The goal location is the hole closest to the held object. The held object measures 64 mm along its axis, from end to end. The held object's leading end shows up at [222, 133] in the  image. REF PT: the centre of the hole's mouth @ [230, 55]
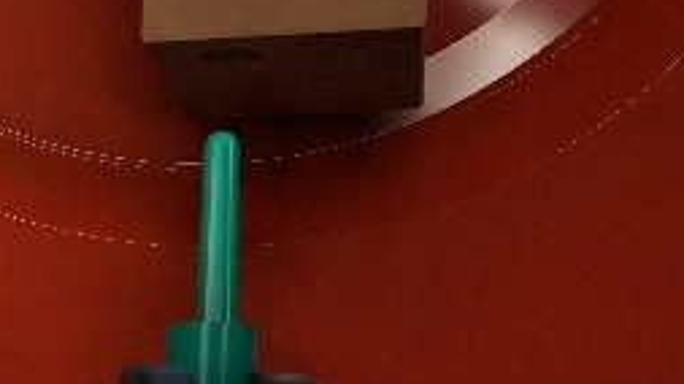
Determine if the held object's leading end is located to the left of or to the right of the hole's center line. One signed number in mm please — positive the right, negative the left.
-0.5

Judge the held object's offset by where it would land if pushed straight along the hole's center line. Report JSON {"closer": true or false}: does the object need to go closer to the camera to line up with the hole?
{"closer": false}

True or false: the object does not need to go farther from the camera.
False

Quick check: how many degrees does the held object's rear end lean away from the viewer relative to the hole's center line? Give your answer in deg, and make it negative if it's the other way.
-6

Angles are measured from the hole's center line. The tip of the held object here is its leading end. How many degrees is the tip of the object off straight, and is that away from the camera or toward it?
6°, away from the camera
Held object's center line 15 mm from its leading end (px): [218, 267]

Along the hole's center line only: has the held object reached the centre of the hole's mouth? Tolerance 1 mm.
No
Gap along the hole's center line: 9.2 mm
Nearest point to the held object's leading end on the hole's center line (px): [226, 138]
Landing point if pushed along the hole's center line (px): [225, 49]
